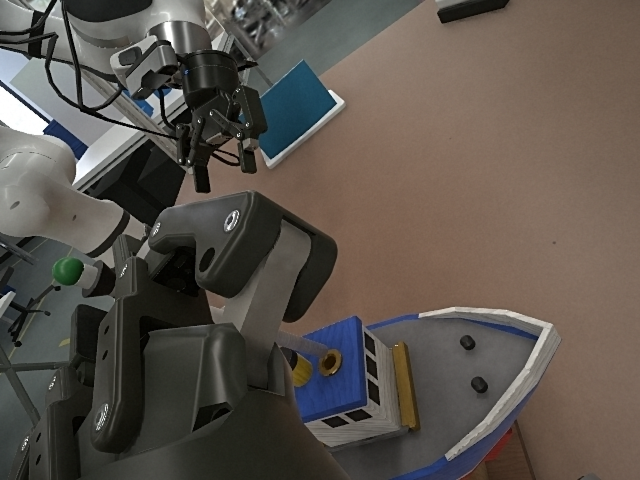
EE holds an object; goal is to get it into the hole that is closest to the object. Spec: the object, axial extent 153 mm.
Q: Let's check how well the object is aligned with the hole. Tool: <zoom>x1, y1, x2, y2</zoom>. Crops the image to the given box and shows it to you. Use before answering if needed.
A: <zoom>280, 290, 380, 390</zoom>
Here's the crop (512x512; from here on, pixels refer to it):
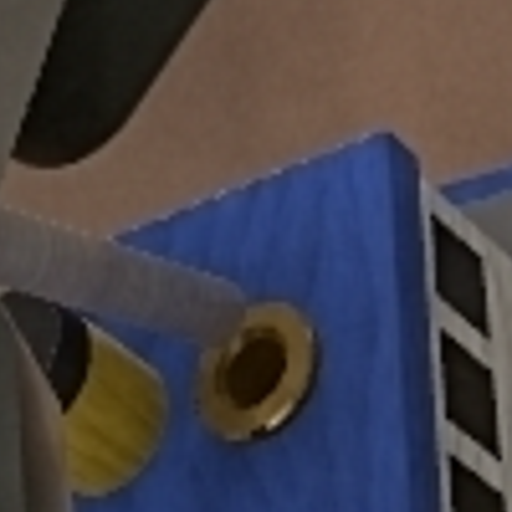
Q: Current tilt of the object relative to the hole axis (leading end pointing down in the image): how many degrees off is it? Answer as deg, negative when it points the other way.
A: -14
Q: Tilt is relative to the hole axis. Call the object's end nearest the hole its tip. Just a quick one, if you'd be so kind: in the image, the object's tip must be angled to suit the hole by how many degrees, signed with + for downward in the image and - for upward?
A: +14°
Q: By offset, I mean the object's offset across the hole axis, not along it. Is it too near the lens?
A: No
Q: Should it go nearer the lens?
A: Yes
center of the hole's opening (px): (251, 367)
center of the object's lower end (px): (230, 317)
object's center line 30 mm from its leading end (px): (48, 260)
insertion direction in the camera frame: [0.58, 0.59, 0.56]
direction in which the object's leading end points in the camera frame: [0.67, 0.38, 0.64]
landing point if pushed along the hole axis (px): (245, 329)
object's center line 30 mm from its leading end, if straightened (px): (74, 197)
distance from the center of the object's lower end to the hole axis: 5 mm
